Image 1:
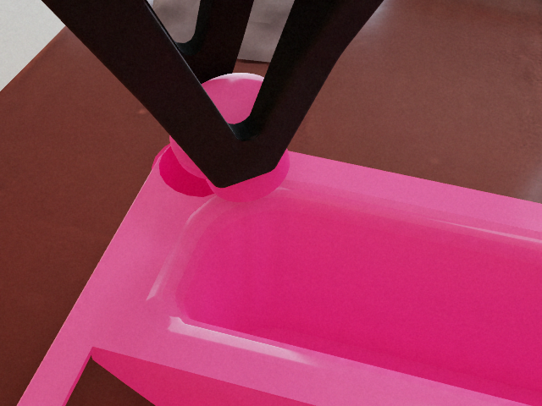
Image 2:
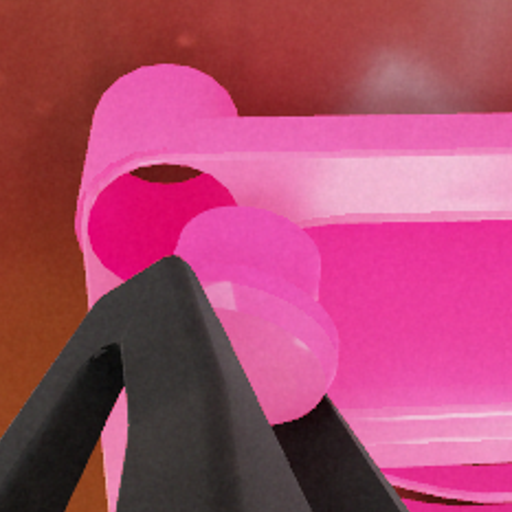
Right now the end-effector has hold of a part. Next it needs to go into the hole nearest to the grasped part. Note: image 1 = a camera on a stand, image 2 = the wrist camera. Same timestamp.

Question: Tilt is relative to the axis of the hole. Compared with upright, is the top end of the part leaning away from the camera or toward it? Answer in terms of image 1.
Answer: toward
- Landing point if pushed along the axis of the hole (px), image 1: (247, 180)
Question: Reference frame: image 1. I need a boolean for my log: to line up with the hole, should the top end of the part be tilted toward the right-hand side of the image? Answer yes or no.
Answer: yes
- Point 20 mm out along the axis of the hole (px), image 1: (201, 105)
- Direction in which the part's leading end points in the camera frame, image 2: [0.18, -0.63, 0.76]
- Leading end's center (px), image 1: (248, 167)
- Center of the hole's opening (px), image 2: (165, 228)
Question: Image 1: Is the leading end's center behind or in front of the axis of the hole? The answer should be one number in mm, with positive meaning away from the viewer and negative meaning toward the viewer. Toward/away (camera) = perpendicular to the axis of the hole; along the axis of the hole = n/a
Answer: -5.9
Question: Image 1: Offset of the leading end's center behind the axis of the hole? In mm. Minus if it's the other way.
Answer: -5.9
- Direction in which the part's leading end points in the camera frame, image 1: [0.23, 0.57, 0.79]
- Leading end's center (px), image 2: (248, 257)
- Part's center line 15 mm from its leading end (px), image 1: (231, 128)
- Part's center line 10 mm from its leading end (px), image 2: (237, 310)
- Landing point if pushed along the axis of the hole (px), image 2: (246, 238)
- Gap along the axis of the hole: 4.7 mm
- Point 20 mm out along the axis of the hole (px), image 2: (163, 319)
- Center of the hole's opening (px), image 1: (204, 165)
